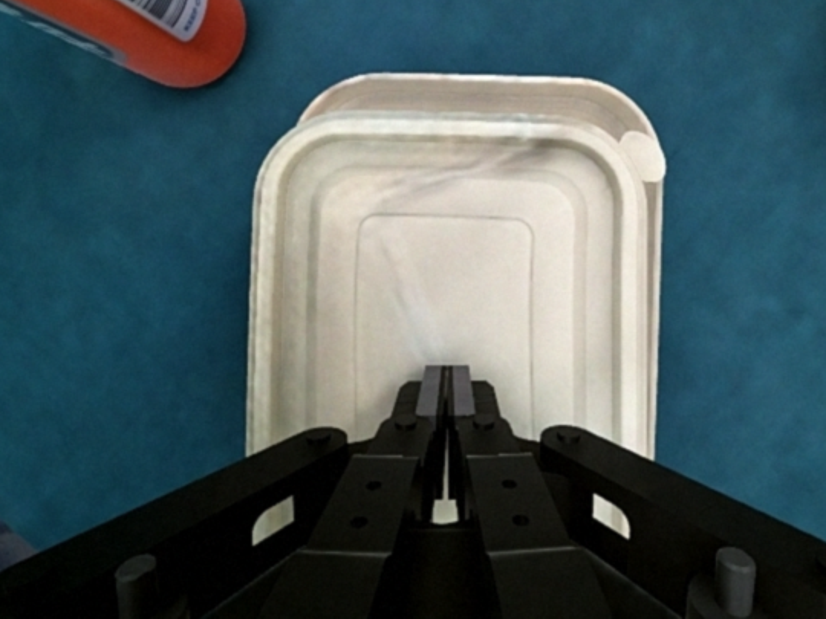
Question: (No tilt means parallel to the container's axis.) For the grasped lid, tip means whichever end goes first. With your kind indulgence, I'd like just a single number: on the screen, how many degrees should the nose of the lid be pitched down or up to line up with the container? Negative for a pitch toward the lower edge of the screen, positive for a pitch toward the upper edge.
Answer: +3°
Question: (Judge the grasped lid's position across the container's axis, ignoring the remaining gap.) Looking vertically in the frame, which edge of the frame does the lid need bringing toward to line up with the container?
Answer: The top edge
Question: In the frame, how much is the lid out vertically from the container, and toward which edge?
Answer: 14.3 mm, toward the bottom edge
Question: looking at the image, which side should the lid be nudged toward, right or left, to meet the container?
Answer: right
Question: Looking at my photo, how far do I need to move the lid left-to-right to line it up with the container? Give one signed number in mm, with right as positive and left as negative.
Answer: +5.9 mm
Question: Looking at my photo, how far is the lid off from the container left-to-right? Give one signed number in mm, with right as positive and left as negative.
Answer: -5.9 mm
